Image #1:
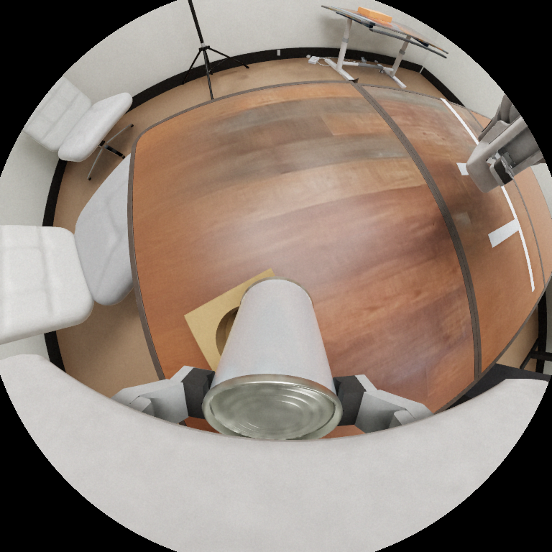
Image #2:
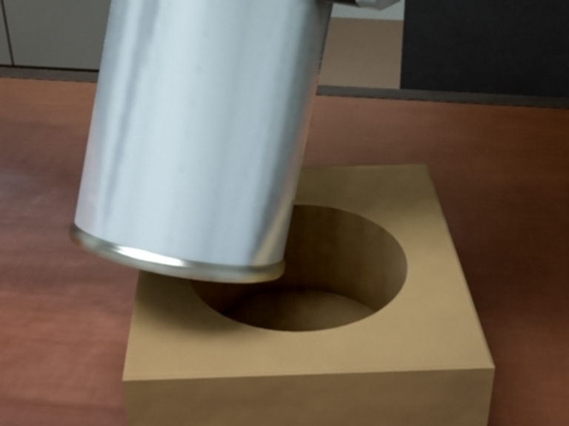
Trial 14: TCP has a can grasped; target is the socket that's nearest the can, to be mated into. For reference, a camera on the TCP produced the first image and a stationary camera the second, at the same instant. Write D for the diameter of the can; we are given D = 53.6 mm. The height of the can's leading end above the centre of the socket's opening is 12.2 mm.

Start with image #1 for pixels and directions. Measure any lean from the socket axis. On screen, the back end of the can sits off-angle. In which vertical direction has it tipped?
Down
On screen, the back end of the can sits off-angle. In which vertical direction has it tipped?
Down
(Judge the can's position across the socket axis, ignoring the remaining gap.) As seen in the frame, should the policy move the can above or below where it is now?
Below
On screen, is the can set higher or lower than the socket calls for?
higher
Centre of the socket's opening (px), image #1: (250, 340)
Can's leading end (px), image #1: (276, 310)
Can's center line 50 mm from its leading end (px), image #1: (274, 358)
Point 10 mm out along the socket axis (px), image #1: (248, 343)
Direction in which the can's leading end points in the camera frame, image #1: [0.02, -0.34, 0.94]
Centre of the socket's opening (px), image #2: (297, 262)
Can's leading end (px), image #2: (177, 253)
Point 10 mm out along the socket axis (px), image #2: (297, 230)
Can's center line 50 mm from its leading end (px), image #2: (213, 53)
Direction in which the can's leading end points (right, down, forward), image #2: [-0.19, 0.97, 0.13]
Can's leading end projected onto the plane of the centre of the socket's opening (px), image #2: (180, 293)
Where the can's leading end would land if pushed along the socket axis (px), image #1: (276, 309)
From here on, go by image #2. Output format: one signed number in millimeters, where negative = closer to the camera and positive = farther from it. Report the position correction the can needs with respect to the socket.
11.3
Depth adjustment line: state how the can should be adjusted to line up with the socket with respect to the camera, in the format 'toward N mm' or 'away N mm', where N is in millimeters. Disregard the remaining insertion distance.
away 11.3 mm
